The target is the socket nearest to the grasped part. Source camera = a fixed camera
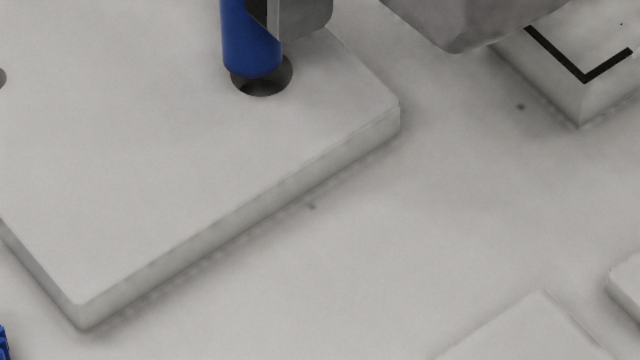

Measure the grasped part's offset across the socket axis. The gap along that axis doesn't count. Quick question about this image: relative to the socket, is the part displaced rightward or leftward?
It's displaced leftward.
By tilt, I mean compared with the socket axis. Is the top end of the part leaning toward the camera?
No
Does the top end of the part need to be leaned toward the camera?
Yes
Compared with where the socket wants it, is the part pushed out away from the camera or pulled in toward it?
Pushed out
